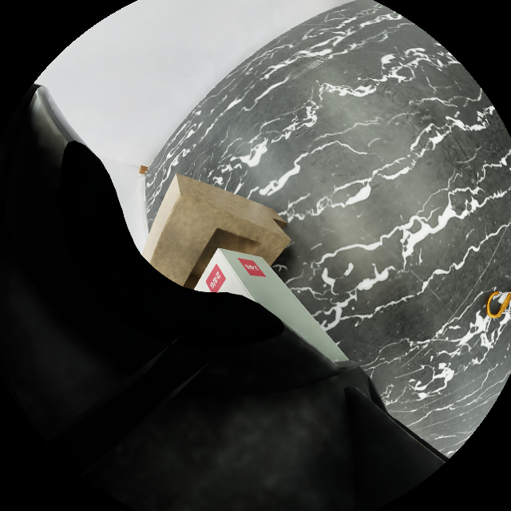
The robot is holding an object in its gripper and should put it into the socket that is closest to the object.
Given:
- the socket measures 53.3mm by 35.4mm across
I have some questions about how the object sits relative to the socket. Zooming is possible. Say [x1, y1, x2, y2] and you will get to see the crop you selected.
[150, 190, 310, 350]
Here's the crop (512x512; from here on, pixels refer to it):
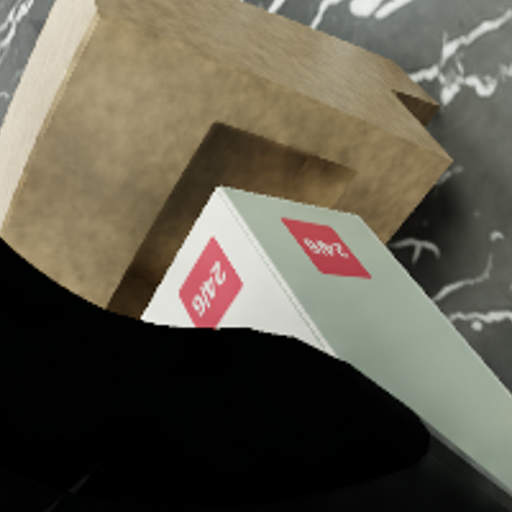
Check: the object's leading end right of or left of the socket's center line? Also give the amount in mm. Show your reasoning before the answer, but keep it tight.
Leading end at (224, 307), socket at (224, 248)
Gap along the axis ≈ 13.9 mm
Pushed straight in, it lands at (205, 256)
Its miss has a component of 20.4 px left
Scale that way ≈ 4.83 px/mm
Offset = 20.4 / 4.83 = 4.2 mm
So: Left, 4.2 mm
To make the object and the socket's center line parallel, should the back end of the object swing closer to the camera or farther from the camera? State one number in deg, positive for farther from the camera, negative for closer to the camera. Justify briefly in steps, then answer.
Leading end at (224, 307)
10 mm back along its center line: (248, 345)
If it were straight, that would be at (241, 347)
The difference has a component of 1.2 px farther from the camera
At about 3.0 px/mm, that's 1.2 / 3.0 = 0.4 mm
Its back end leans asin(0.4 / 10) = 2° that way, so its leading end points closer to the camera
So: -2
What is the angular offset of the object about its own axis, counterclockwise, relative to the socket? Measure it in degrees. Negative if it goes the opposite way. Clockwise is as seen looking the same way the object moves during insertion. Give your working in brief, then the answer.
Across its leading end, its midline runs from (169, 392) to (295, 200)
Matched to the socket, that would run from (171, 392) to (294, 199)
So it's rolled about 1° clockwise
So: -1
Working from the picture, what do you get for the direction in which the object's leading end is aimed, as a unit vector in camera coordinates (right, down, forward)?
[-0.52, -0.62, 0.59]
